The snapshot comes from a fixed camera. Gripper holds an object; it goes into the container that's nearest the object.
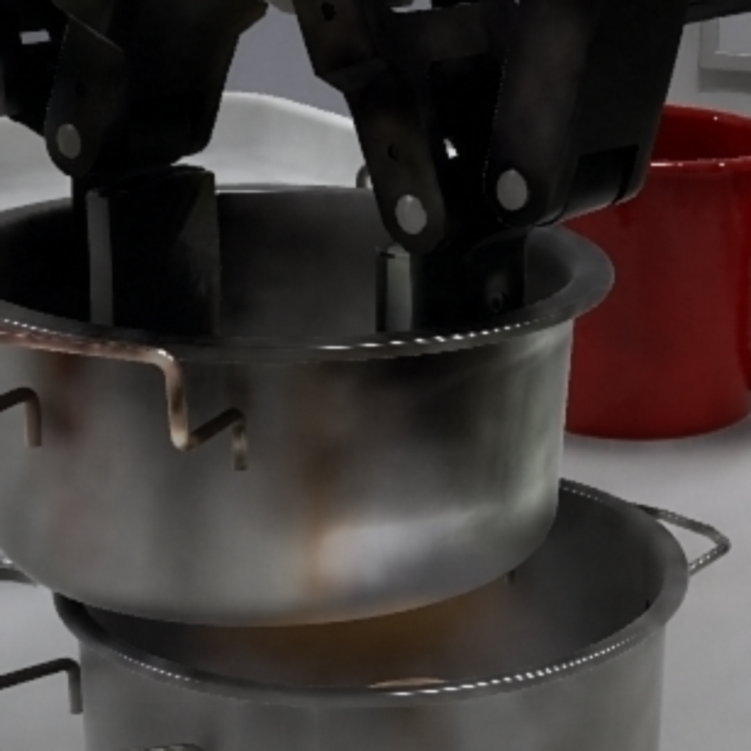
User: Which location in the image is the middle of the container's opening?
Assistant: (382, 560)
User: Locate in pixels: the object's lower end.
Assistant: (284, 527)
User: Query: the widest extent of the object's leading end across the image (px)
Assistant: 542 px
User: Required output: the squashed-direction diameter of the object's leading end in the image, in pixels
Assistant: 190 px
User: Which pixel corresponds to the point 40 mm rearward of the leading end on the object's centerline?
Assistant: (281, 286)
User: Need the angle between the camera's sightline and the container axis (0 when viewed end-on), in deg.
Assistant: 67 degrees
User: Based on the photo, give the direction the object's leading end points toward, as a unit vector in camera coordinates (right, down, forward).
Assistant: [-0.08, 0.95, 0.30]
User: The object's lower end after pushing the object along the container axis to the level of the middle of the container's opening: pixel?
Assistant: (284, 536)
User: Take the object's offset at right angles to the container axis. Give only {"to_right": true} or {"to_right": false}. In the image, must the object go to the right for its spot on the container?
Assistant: {"to_right": true}
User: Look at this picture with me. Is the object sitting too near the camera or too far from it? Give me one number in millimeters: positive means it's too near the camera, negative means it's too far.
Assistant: -10.9 mm
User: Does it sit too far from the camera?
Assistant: Yes.
